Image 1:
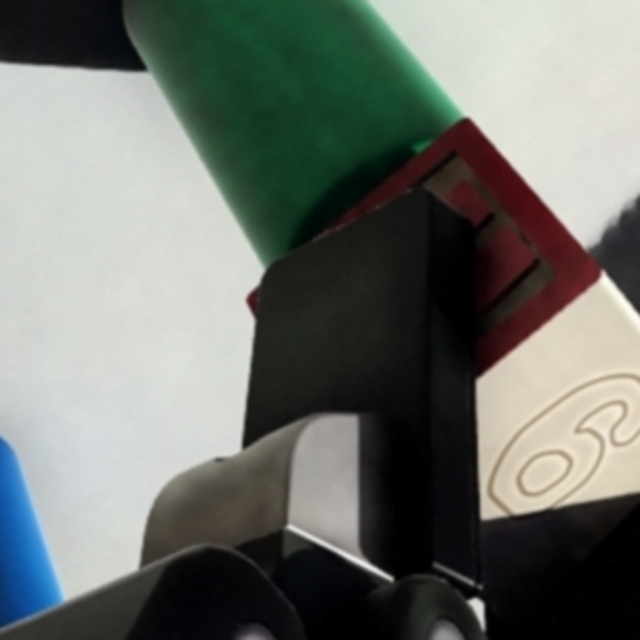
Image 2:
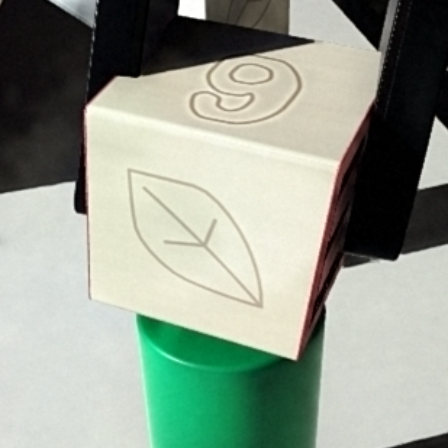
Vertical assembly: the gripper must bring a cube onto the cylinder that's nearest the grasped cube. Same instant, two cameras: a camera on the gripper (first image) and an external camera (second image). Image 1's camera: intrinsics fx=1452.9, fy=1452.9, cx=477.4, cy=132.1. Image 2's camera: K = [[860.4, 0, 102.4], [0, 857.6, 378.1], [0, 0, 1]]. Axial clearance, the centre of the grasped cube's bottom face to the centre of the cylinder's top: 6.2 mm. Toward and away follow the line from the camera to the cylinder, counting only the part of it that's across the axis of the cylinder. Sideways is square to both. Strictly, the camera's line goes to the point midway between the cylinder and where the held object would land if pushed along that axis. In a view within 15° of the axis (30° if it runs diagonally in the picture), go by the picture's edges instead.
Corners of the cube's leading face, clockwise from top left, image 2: x=166, y=195, x=353, y=242, x=299, y=365, x=88, y=302
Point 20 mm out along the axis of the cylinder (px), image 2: x=228, y=188

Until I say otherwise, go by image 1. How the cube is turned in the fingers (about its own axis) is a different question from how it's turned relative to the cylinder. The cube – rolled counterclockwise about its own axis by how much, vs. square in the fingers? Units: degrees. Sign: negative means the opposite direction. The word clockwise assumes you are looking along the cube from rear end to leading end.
-10
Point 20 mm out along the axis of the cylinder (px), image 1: x=485, y=367
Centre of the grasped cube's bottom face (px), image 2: x=225, y=271
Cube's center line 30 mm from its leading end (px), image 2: x=249, y=78
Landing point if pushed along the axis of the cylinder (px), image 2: x=226, y=304
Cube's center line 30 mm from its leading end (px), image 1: x=552, y=463
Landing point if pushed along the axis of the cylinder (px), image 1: x=407, y=249
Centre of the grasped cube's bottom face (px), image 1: x=430, y=283
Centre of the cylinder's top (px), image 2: x=229, y=305
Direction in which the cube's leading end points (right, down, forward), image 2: [0.01, 0.70, 0.72]
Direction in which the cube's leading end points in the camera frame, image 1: [-0.40, -0.47, 0.78]

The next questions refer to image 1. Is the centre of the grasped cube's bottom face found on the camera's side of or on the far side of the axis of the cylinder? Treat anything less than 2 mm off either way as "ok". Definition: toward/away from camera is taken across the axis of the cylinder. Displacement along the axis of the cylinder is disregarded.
ok

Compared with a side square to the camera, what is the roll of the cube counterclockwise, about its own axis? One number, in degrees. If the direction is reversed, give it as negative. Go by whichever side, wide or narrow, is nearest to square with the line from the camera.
7

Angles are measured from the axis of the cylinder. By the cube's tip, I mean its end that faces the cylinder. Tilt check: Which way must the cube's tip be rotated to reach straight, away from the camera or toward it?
The tip must be rotated 7° toward the camera.

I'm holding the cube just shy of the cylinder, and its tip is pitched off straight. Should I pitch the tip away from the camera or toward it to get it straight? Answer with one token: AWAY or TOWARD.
TOWARD
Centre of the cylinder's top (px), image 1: x=404, y=246
